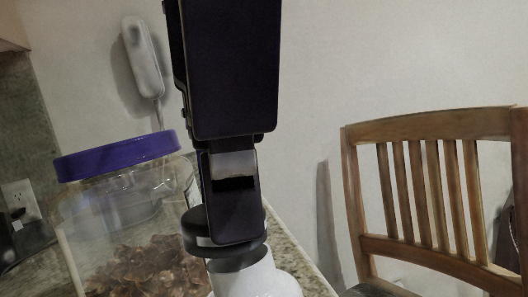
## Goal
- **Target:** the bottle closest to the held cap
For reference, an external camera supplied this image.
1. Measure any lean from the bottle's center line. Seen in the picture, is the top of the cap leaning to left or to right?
right
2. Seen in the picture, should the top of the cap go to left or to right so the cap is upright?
left
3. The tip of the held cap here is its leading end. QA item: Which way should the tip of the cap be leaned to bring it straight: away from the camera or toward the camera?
The tip should be leaned 4.5° toward the camera.
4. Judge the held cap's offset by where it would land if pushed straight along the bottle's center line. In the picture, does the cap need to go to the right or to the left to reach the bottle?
It needs to go to the right.
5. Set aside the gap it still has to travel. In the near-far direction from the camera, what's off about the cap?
It's too far from the camera.
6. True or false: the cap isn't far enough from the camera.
False
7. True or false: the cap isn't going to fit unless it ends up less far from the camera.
True
